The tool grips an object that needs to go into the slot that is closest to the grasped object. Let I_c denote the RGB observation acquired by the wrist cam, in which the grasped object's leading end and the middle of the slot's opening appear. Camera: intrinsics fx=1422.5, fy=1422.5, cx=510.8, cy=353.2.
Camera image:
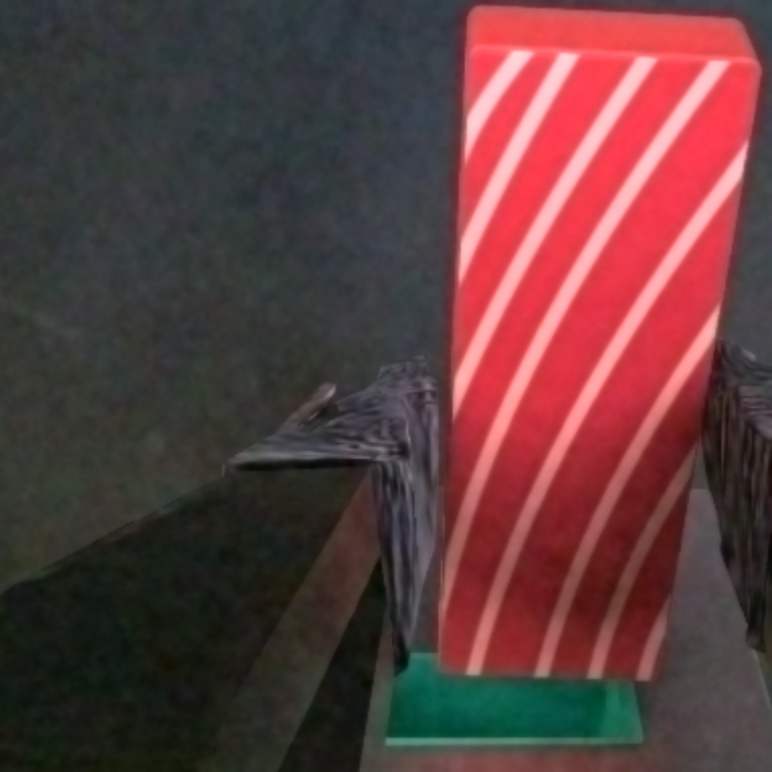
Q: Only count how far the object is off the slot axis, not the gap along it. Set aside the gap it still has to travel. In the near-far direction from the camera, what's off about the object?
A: It's too far from the camera.
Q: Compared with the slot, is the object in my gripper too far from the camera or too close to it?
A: It's too far from the camera.
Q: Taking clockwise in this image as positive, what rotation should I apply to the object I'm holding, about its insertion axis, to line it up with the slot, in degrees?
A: -2°
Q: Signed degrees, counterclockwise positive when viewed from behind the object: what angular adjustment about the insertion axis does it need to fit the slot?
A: +2
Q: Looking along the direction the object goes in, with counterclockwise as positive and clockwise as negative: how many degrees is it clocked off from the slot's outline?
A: -2°
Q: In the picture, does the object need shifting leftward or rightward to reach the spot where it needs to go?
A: It needs shifting leftward.
